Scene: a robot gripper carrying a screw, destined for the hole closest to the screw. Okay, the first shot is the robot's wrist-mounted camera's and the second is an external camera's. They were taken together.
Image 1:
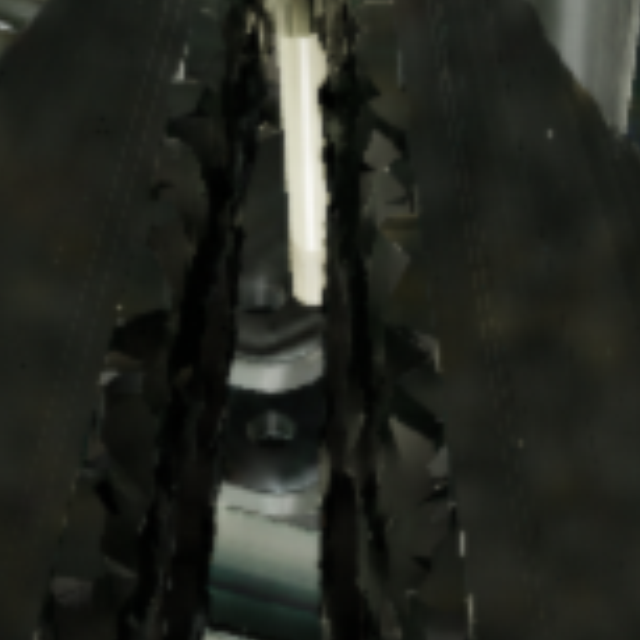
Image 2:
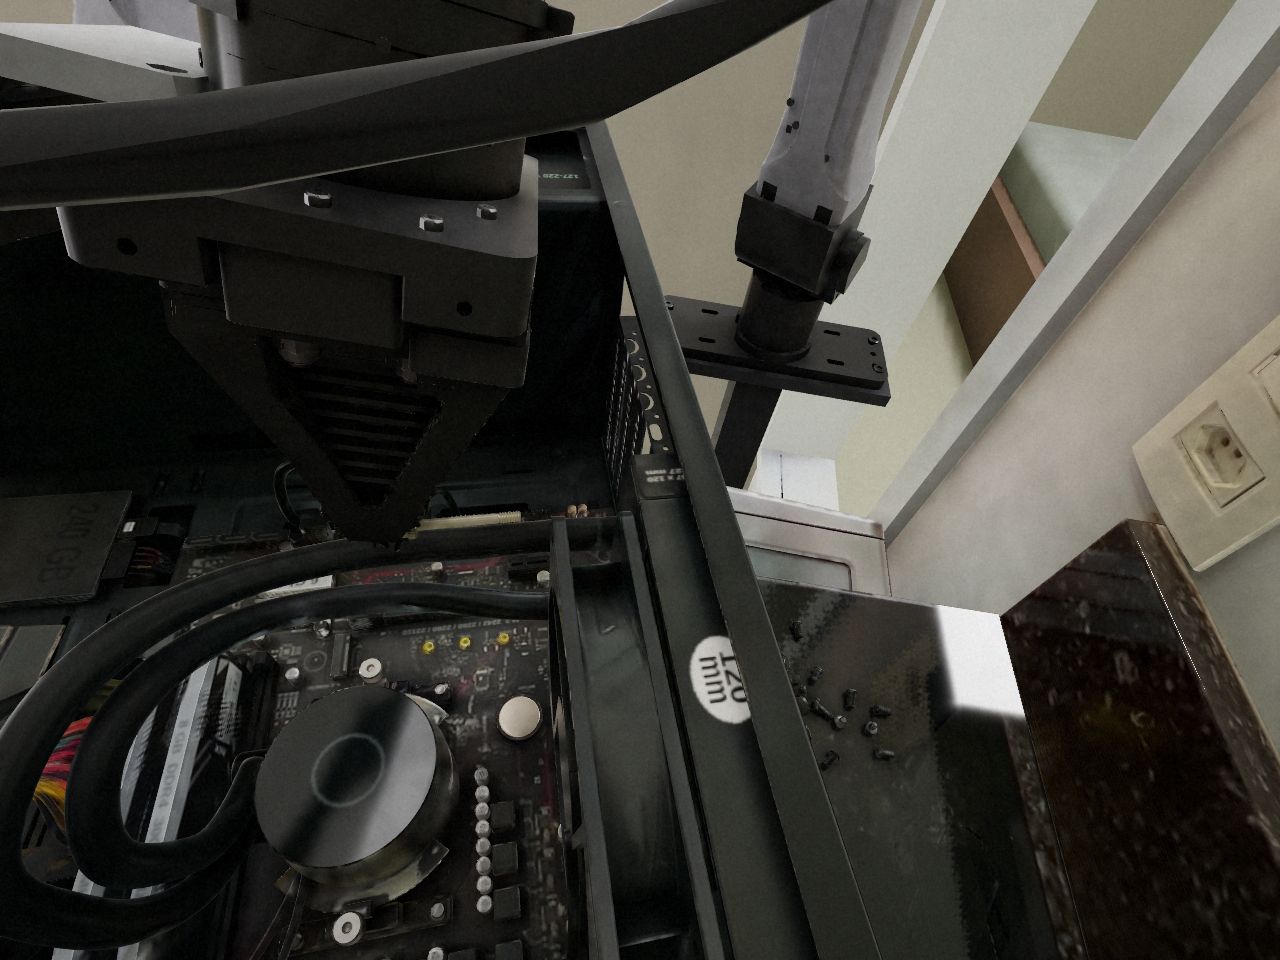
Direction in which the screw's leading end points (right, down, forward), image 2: [0.98, -0.08, 0.20]
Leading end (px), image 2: [520, 516]
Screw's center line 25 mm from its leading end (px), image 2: [434, 523]
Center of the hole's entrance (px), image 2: [552, 541]
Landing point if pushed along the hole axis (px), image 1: [319, 359]
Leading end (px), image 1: [316, 292]
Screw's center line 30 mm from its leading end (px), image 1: [300, 4]

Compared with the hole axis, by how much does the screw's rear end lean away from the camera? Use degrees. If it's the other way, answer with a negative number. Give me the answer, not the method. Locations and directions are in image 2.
0
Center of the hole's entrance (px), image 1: [259, 296]
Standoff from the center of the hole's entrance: 9 mm
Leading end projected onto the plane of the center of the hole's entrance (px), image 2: [550, 513]
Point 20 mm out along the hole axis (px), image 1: [246, 132]

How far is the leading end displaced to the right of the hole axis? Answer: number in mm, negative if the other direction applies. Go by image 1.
4

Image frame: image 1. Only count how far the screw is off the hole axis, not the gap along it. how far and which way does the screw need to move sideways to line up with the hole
4 mm left
